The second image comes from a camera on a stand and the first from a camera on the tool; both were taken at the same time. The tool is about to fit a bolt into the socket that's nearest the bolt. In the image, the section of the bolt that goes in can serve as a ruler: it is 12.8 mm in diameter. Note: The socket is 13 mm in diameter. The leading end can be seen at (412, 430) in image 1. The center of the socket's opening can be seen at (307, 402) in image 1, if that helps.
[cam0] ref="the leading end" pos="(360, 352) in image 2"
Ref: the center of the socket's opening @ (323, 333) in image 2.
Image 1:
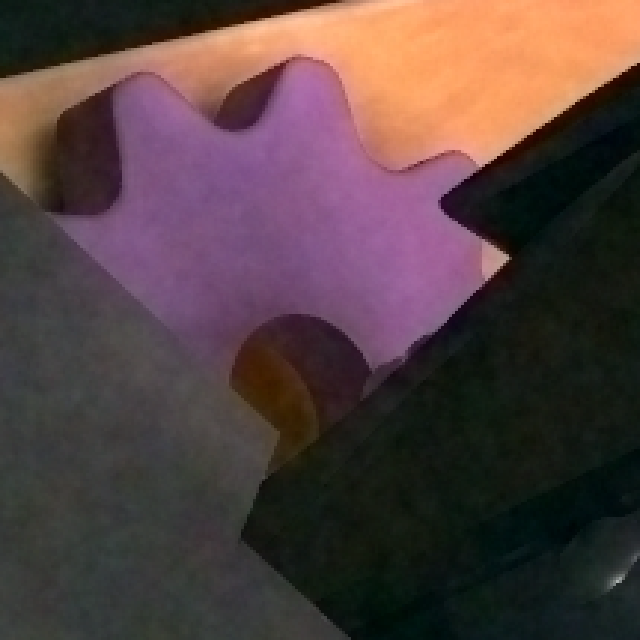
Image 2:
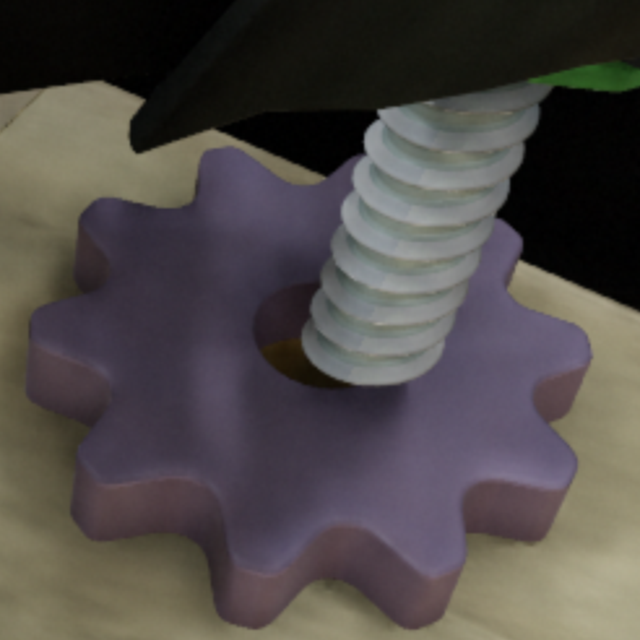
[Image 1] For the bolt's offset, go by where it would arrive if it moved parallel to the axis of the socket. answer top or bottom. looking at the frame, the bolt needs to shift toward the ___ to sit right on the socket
top
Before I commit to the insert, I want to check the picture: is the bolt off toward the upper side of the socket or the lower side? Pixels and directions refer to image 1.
It's off toward the lower side in the picture.
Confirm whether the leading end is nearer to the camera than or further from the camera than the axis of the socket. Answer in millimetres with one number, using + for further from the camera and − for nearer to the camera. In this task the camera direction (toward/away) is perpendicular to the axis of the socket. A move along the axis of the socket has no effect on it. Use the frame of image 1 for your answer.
5
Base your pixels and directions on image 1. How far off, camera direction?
5 mm too far from the camera.
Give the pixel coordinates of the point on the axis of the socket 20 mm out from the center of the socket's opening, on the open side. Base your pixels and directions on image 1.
(471, 343)
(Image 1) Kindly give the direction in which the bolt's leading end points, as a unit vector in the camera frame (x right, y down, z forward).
[-0.69, 0.29, 0.66]
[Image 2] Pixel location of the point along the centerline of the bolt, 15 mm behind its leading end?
(401, 238)
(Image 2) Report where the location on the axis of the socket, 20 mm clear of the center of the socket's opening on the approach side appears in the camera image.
(363, 179)
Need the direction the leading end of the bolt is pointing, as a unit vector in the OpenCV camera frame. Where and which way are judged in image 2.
[-0.26, 0.72, 0.64]
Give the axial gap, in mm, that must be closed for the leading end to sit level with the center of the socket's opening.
5 mm
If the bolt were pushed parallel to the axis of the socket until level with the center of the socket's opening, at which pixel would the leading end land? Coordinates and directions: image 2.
(350, 385)
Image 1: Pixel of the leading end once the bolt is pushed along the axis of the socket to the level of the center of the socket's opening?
(376, 442)
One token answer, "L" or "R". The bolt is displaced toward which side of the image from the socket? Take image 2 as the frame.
R
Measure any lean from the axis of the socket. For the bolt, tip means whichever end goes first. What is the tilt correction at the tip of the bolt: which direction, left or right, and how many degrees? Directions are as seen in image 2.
Right, 2.7°
